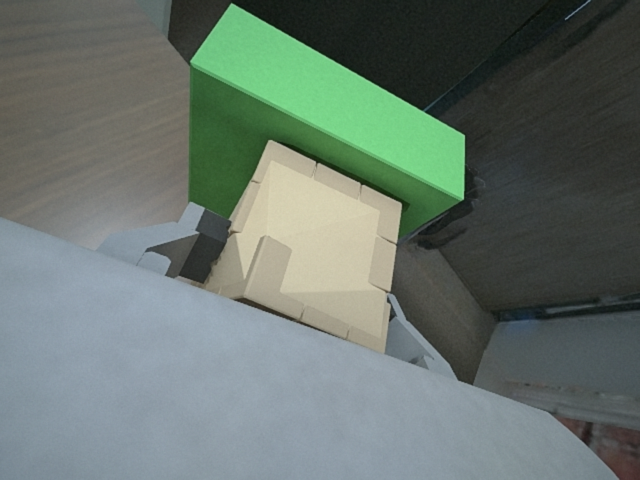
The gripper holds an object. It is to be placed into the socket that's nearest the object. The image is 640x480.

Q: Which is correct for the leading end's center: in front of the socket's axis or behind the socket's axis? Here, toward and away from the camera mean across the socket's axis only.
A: in front
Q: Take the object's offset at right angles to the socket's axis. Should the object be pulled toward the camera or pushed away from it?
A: pushed
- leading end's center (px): (312, 205)
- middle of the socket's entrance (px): (319, 208)
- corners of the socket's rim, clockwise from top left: (274, 136), (416, 204), (348, 253), (245, 211)
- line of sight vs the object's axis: 57.5°
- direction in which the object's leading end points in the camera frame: [0.23, -0.86, 0.45]
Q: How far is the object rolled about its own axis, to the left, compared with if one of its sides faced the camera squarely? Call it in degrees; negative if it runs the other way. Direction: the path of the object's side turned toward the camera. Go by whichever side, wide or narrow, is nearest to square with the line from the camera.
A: -13.2
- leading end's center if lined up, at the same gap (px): (318, 213)
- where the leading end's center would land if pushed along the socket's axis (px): (314, 200)
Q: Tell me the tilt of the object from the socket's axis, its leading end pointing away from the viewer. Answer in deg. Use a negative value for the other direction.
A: -0.6
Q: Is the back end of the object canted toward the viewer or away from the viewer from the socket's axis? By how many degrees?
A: away, 0.6°
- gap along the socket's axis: 2.8 mm
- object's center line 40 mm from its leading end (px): (287, 292)
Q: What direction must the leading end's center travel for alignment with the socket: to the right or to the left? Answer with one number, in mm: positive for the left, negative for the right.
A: -3.4
